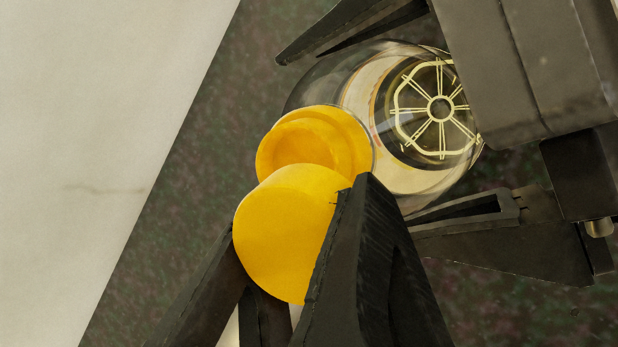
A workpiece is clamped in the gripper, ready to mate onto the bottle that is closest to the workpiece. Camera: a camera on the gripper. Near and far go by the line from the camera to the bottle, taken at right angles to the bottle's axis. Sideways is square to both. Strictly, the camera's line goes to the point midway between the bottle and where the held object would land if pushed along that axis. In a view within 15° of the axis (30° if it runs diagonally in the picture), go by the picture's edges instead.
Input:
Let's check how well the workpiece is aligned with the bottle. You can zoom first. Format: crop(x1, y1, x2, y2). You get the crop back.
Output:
crop(210, 57, 500, 347)
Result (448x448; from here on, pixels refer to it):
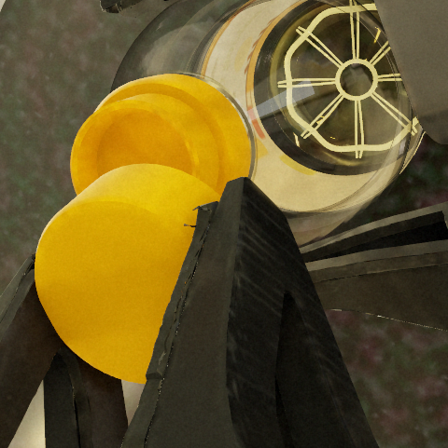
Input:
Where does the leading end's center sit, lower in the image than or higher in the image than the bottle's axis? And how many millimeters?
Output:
14.1 mm lower
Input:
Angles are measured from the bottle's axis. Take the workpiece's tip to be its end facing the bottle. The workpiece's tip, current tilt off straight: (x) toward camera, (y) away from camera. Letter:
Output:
x
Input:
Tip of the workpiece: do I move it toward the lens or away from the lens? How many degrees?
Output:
Away from the lens, 7°
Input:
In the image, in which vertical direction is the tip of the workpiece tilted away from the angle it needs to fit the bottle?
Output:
Up
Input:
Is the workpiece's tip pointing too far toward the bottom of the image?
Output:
No
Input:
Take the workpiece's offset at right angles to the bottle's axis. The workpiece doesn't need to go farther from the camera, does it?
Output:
Yes, it does.
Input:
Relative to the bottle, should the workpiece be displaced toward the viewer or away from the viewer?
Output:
Away from the viewer
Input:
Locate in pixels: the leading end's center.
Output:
(159, 255)
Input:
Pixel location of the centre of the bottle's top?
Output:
(132, 170)
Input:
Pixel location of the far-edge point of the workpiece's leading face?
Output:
(88, 287)
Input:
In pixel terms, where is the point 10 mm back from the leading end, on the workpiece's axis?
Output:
(131, 287)
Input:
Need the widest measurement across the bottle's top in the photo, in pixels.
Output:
142
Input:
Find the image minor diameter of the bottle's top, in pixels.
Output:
127
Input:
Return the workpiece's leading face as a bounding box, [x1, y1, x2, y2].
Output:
[72, 163, 255, 341]
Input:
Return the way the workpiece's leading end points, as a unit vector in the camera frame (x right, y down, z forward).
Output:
[0.39, -0.36, 0.85]
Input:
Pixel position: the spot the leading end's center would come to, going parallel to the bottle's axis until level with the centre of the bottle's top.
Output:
(204, 224)
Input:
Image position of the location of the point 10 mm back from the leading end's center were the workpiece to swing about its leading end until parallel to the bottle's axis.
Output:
(132, 273)
